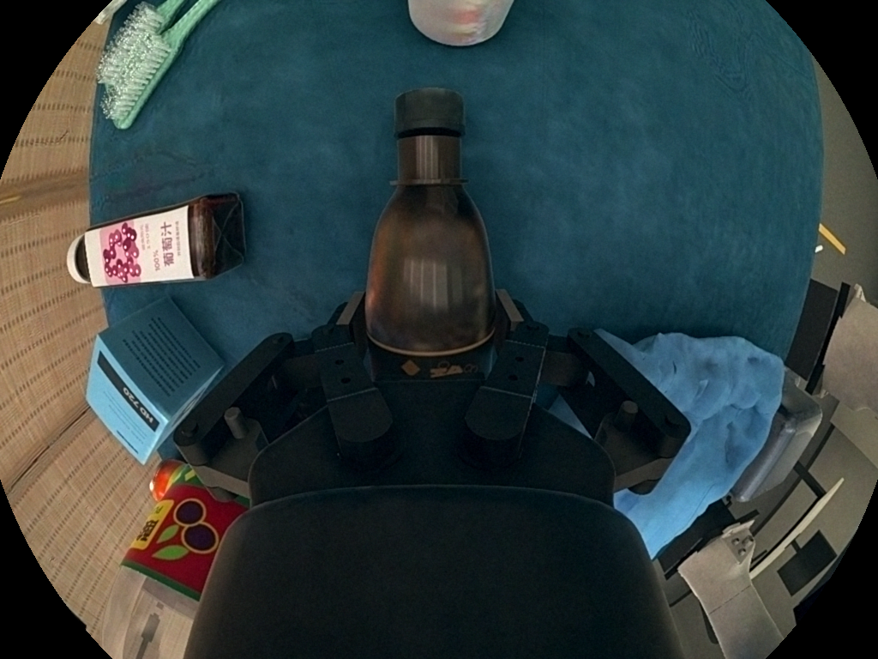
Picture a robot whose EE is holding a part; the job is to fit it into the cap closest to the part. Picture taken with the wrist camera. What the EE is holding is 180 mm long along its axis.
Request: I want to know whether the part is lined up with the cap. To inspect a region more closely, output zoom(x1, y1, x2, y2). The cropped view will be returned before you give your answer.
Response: zoom(260, 20, 620, 380)
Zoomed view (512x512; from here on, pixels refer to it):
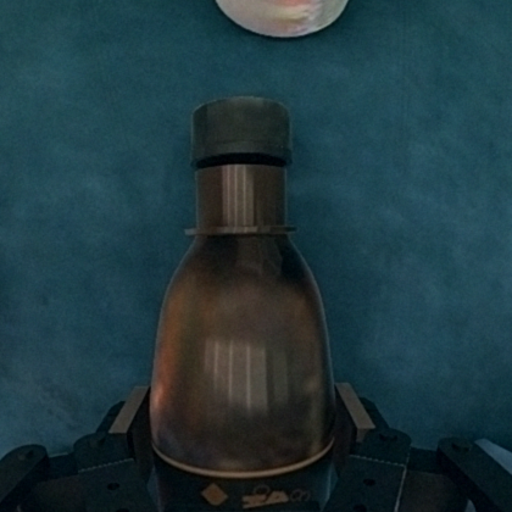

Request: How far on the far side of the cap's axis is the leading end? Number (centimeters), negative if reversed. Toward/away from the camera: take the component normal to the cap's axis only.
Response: -1.29

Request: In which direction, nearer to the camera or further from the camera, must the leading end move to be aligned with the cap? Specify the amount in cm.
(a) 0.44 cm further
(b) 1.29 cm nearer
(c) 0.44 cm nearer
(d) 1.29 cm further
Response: d

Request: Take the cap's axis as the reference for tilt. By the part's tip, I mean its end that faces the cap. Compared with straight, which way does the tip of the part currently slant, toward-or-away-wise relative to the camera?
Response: Toward the camera
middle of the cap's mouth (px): [241, 163]
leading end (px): [240, 170]
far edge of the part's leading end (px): [240, 175]
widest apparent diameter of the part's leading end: 91 px
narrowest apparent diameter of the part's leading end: 11 px
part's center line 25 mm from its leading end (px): [241, 255]
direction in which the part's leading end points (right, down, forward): [-0.01, -0.90, -0.44]
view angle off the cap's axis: 78°
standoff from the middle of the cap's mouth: 0.49 cm
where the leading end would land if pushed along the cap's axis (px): [240, 154]
